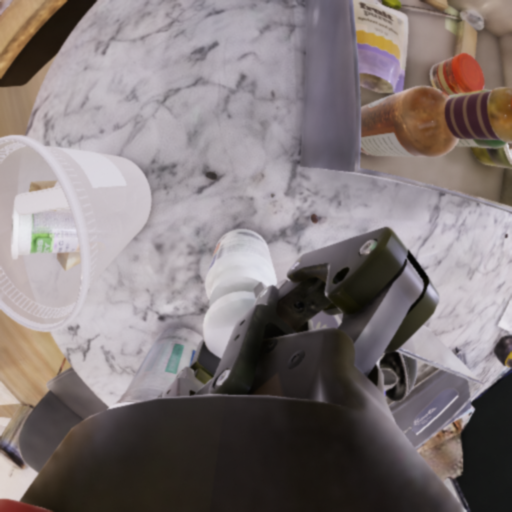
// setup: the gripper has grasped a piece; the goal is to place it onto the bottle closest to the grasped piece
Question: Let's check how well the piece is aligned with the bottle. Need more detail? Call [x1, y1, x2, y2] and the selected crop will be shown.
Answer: [150, 240, 300, 390]
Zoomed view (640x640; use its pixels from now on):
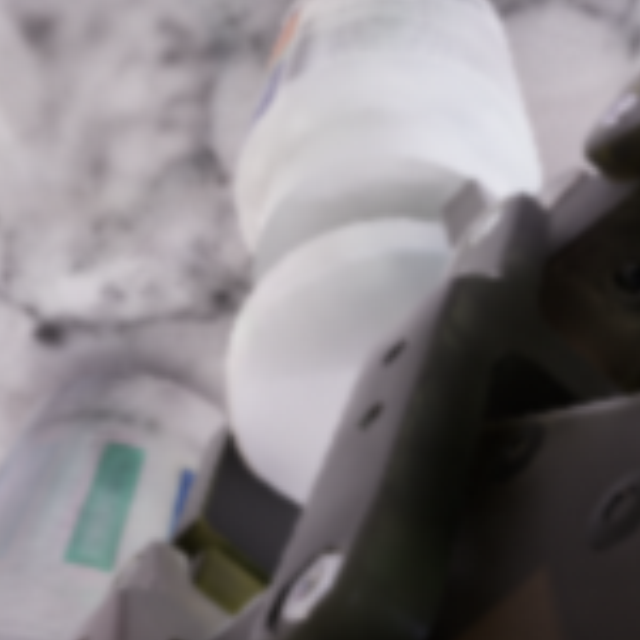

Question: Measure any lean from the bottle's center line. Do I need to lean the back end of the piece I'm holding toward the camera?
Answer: No.

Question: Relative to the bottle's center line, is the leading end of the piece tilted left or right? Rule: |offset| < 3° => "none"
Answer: left

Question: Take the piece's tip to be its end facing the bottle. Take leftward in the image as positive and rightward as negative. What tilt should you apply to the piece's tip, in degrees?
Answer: -8°

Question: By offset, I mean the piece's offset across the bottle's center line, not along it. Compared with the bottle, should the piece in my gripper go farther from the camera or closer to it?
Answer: It should go closer to the camera.
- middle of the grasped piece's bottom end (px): (388, 365)
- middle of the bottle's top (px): (388, 278)
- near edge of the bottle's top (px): (389, 154)
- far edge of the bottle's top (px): (388, 386)
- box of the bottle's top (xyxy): [252, 154, 522, 385]
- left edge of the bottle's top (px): (252, 275)
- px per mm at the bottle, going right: 6.7
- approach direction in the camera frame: [-0.05, -0.35, 0.93]
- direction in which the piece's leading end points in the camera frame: [-0.19, -0.24, 0.95]
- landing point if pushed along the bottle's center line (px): (388, 326)
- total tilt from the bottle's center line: 11°
